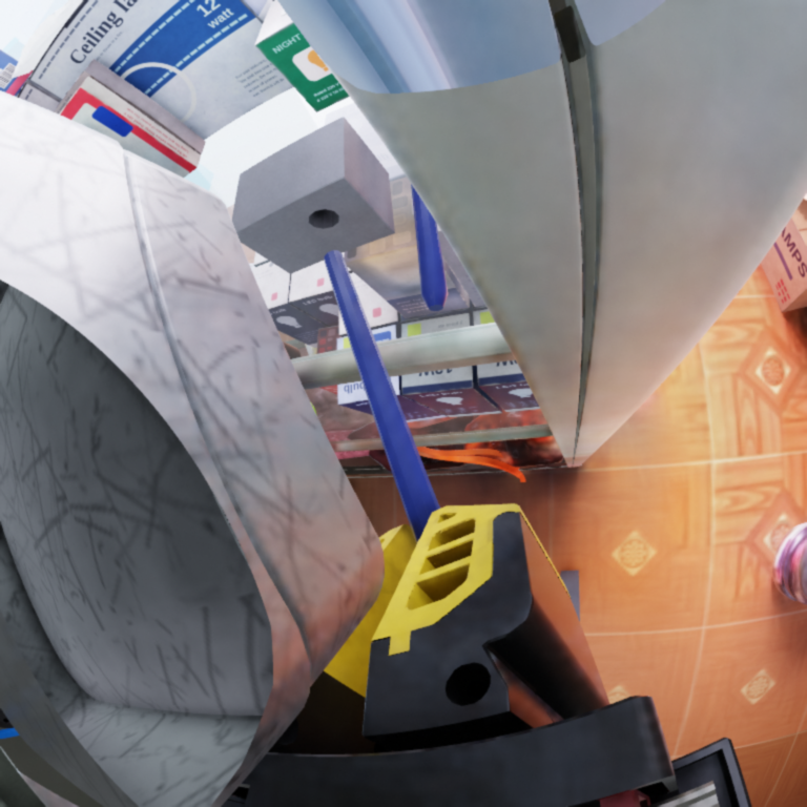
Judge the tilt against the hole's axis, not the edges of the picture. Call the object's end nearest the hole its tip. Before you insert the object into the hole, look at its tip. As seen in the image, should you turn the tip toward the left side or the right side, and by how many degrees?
The right side, 12 degrees
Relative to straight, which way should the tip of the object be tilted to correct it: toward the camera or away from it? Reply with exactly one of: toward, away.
toward
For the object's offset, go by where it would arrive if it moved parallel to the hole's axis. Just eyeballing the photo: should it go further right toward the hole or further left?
It should go further left.
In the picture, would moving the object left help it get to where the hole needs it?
Yes
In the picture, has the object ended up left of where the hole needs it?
No
